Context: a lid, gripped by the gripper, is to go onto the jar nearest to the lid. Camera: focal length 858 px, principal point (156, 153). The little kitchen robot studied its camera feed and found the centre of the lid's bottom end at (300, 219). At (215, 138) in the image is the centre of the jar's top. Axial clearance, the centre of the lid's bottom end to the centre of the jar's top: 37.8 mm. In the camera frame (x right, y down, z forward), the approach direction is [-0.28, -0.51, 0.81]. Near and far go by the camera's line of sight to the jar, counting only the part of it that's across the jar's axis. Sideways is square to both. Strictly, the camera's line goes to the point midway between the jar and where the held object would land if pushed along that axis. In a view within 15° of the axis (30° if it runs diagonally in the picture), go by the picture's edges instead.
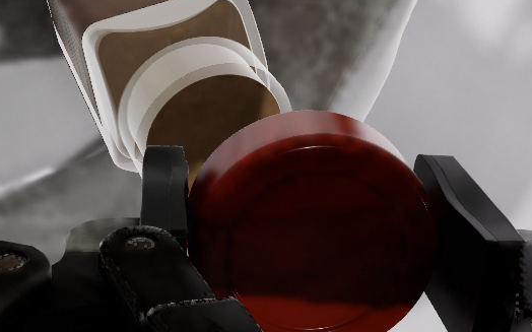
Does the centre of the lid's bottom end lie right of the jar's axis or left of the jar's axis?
Right

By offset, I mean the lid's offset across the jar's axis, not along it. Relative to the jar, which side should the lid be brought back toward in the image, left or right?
Left

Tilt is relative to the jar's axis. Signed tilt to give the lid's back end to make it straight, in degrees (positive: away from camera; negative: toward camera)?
+19.1°

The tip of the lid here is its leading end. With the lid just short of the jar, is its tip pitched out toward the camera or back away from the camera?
Back away from the camera

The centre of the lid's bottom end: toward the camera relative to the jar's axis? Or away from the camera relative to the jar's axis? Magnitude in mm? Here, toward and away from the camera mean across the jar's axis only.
Toward, 1.1 mm

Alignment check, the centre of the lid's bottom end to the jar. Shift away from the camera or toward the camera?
Away

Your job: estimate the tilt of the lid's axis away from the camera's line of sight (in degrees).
26.0°

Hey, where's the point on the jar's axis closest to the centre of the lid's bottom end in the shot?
(281, 237)

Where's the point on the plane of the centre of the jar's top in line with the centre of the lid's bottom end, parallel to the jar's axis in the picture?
(231, 123)

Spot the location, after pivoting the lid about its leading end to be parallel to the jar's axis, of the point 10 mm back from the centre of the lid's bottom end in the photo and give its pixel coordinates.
(323, 250)
